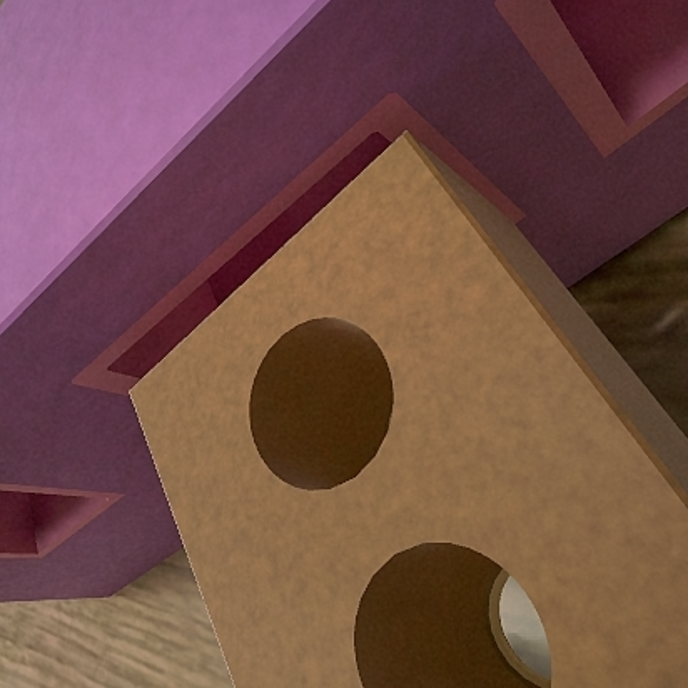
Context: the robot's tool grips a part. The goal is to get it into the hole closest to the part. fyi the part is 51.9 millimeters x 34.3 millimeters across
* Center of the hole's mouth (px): (302, 297)
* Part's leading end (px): (324, 304)
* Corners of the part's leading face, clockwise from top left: (125, 390), (404, 127), (513, 222), (273, 417)
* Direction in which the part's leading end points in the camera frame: [-0.39, -0.76, 0.52]
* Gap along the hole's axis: 4.6 mm
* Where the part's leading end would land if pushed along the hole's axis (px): (313, 280)
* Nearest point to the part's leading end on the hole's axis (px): (313, 321)
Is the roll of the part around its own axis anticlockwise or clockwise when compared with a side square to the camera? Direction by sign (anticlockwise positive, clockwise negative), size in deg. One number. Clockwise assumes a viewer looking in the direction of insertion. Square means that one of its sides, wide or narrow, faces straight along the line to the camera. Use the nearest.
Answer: 22
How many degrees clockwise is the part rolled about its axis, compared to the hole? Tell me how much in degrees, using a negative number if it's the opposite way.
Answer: 0
